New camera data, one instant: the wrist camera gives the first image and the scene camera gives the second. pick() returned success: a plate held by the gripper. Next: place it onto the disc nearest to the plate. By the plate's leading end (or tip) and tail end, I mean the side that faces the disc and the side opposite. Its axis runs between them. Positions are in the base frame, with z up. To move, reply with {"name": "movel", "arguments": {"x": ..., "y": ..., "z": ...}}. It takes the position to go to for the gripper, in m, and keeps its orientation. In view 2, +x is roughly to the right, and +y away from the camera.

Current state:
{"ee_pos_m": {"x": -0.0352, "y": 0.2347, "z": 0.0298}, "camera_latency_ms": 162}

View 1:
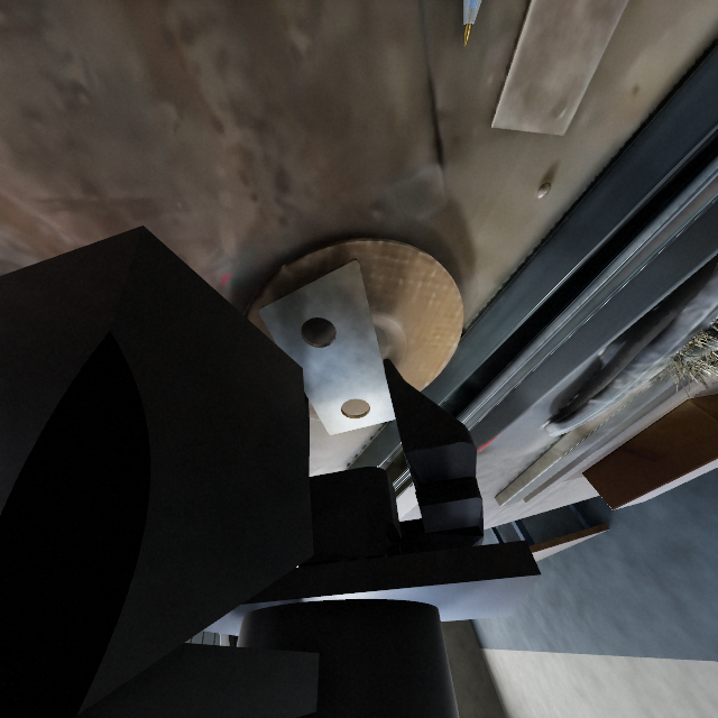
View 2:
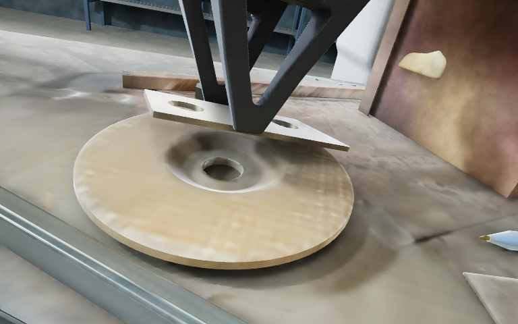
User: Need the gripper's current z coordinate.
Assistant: 0.0298
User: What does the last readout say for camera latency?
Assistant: 162 ms
